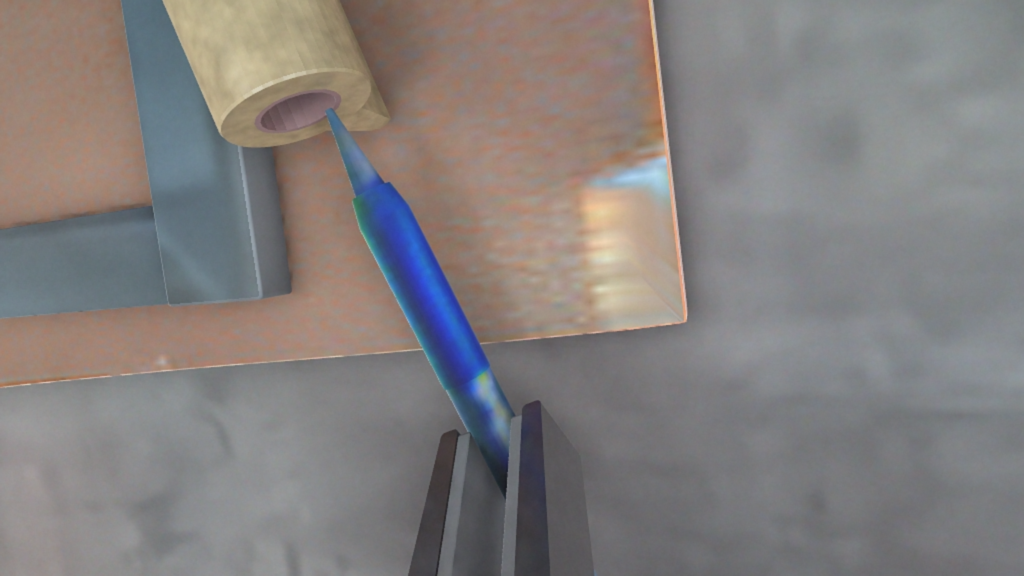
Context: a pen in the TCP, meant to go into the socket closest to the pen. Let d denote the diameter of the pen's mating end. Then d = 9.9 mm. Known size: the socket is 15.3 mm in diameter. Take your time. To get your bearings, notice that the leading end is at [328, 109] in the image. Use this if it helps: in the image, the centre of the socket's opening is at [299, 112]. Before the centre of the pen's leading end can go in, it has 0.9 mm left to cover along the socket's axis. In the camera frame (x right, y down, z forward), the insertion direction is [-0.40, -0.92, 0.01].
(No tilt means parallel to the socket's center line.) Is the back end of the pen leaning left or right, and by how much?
Right, 4°
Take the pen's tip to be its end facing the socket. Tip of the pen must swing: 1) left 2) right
2
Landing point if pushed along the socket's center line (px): [326, 105]
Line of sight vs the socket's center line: 68°
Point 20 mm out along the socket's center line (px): [338, 203]
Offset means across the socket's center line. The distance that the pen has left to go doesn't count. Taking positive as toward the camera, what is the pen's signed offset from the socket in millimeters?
-1.6 mm
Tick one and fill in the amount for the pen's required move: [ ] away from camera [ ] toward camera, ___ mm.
Toward camera, 1.6 mm
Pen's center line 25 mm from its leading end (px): [385, 219]
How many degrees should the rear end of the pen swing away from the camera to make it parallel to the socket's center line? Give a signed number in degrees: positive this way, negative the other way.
-7
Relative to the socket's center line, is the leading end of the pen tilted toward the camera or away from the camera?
Toward
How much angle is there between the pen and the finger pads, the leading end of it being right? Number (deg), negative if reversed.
-1
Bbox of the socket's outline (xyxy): [261, 92, 335, 130]
